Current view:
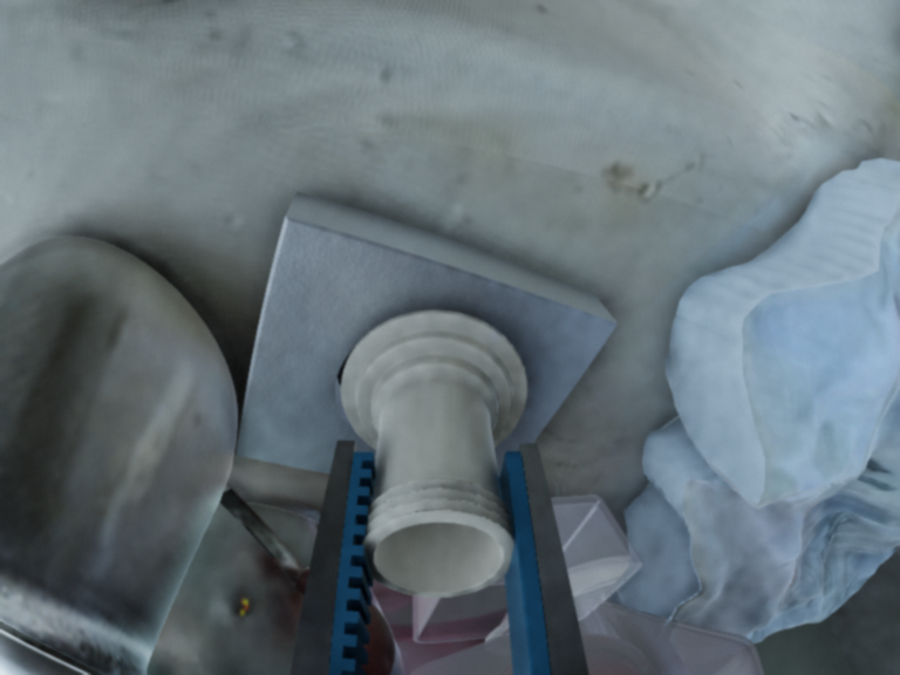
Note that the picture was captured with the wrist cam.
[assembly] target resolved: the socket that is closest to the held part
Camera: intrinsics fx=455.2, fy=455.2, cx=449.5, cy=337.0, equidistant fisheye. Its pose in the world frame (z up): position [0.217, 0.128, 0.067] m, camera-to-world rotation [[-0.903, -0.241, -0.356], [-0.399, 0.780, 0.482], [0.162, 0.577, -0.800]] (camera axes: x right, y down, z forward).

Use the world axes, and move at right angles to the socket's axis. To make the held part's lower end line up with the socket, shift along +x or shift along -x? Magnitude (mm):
-x, 1.6 mm
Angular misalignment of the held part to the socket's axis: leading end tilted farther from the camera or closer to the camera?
Farther
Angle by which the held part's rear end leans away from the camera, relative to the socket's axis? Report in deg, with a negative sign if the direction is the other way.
-8.9
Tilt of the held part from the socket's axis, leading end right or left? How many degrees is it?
Right, 6.0°
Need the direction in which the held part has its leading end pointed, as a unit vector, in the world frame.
[-0.17, 0.08, -0.98]
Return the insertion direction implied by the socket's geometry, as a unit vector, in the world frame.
[0.00, 0.00, -1.00]
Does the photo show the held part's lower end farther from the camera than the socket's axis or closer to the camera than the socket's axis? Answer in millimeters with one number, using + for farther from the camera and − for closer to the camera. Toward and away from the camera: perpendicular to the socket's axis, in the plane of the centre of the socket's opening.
-5.0
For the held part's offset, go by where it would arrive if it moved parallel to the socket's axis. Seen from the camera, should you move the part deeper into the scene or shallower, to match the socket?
Deeper
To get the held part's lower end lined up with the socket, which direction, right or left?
Left
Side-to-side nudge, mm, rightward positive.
-1.1 mm
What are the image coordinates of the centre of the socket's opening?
(430, 393)
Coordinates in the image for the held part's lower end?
(434, 394)
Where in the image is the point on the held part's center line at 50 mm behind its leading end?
(437, 545)
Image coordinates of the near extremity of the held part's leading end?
(419, 310)
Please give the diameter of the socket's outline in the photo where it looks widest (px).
187 px
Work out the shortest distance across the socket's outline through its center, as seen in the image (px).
138 px
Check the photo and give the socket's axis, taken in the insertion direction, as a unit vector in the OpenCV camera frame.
[-0.16, -0.58, 0.80]
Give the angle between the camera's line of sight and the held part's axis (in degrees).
34.9°
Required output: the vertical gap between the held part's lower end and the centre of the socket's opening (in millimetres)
6.2 mm
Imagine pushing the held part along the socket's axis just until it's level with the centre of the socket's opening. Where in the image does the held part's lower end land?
(431, 380)
